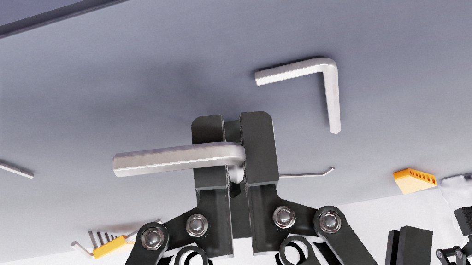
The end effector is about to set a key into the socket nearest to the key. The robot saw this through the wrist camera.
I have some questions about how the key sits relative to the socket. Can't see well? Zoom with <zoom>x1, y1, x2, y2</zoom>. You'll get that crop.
<zoom>190, 130, 290, 230</zoom>
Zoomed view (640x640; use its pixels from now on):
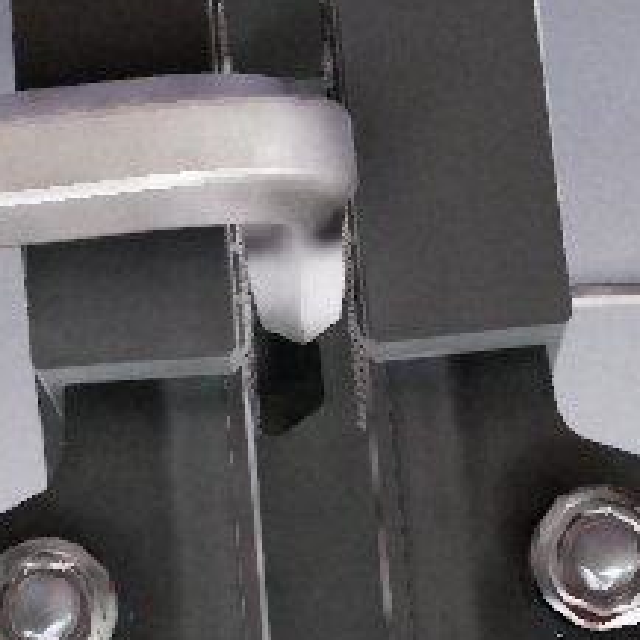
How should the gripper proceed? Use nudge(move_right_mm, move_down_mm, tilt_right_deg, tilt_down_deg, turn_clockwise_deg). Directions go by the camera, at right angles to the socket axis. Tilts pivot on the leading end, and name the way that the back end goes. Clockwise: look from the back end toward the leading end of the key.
nudge(-1.9, 4.8, -10, 8, 0)
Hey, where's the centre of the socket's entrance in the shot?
(269, 378)
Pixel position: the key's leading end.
(298, 299)
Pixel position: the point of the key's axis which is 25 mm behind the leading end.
(295, 259)
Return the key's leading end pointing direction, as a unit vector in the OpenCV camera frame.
[0.01, 0.19, 0.98]
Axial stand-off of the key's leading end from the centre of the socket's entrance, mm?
Hard to tell from nearly end-on: roughly 0 to 5 mm. A side view would help.
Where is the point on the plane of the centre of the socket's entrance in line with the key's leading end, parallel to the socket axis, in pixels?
(300, 299)
